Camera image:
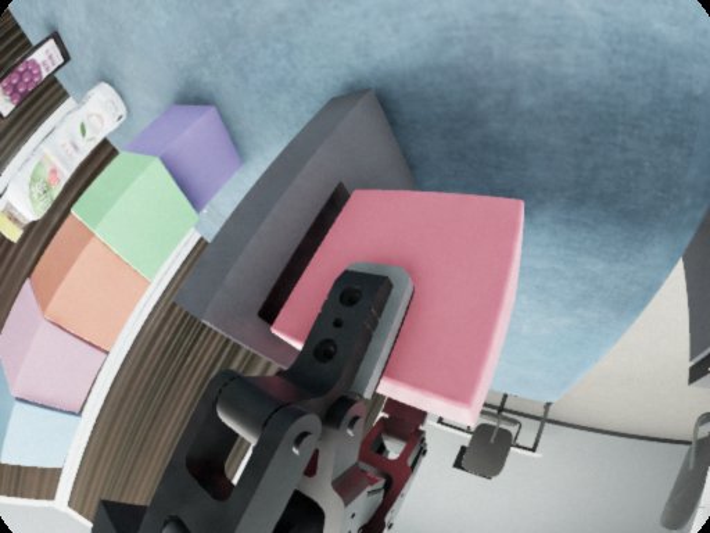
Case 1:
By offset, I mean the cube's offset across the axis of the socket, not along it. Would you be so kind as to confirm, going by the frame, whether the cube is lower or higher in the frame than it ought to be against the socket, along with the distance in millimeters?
Lower, 3.6 mm
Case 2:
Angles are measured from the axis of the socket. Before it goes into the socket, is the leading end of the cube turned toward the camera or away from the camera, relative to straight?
toward
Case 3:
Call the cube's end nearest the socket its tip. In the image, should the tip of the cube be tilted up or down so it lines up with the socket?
down
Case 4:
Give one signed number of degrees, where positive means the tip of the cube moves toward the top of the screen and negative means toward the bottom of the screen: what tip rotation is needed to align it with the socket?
-1.9
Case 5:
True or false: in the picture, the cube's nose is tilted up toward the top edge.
True
